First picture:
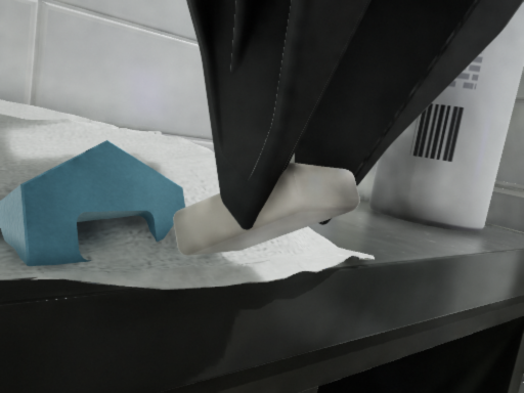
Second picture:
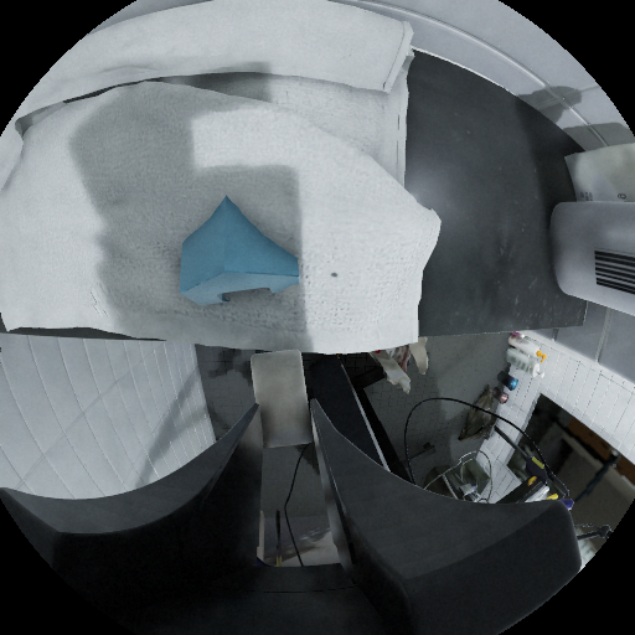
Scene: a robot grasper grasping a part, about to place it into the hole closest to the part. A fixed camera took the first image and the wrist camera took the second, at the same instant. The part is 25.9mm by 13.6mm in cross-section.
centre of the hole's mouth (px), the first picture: (119, 233)
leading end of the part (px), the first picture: (206, 232)
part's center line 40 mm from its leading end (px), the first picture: (305, 194)
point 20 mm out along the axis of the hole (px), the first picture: (150, 221)
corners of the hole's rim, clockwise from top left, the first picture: (75, 212), (152, 210), (158, 253), (80, 261)
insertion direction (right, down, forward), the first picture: [-0.69, 0.24, 0.68]
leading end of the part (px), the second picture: (275, 352)
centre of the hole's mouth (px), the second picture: (244, 294)
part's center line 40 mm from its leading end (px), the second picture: (286, 429)
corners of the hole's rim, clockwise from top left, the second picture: (214, 294), (269, 286), (273, 295), (224, 302)
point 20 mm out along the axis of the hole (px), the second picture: (247, 333)
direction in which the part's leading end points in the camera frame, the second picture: [-0.15, -0.96, 0.22]
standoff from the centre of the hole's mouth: 30.4 mm
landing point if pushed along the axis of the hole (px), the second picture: (269, 294)
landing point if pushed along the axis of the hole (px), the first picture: (153, 248)
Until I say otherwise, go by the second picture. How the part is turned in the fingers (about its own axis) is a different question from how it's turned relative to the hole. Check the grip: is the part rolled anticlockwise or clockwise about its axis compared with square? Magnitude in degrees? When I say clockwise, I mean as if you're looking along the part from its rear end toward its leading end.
0 degrees
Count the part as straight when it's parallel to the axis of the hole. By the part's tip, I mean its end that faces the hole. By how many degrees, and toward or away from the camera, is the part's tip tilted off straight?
3 degrees, away from the camera.
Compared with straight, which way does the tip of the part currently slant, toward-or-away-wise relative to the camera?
Away from the camera
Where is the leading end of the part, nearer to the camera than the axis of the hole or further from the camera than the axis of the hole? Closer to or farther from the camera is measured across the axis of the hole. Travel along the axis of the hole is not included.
further
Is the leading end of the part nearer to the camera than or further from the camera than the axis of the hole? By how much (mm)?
further, 3.9 mm
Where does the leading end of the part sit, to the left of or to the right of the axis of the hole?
right
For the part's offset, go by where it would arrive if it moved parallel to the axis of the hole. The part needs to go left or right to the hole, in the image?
Left
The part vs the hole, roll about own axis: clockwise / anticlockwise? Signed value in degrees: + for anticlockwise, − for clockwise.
-1
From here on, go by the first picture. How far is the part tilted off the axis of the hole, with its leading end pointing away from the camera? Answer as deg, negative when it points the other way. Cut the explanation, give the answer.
-1
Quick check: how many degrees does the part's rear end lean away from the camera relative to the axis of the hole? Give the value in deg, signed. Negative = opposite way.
1
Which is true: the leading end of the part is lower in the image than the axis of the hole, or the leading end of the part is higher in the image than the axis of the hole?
lower
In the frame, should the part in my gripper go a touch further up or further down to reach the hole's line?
up
